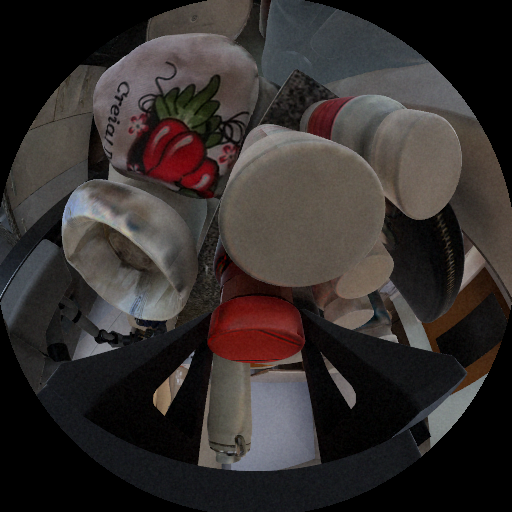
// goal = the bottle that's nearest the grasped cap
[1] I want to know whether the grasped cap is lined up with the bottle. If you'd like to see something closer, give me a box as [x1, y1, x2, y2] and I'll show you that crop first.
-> [170, 220, 330, 380]
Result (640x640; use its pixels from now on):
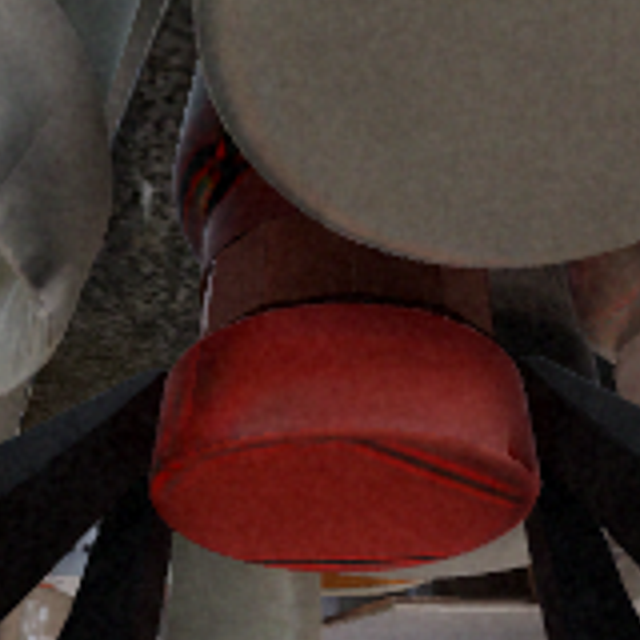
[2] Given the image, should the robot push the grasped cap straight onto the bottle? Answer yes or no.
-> No. Tilt the grasped cap's rear end 4° to the far side, pivoting on its leading end. Then push it straight on.
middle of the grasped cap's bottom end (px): (344,408)
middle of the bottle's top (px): (348,378)
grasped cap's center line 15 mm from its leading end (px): (345,512)
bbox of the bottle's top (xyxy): [196, 293, 498, 437]
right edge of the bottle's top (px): (497,372)
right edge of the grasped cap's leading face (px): (521,400)
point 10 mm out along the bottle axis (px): (349,445)
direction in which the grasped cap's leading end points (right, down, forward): [-0.01, -0.63, 0.78]
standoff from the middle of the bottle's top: 5 mm
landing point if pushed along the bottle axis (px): (343,378)
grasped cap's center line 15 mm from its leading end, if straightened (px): (345,515)
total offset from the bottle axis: 1 mm
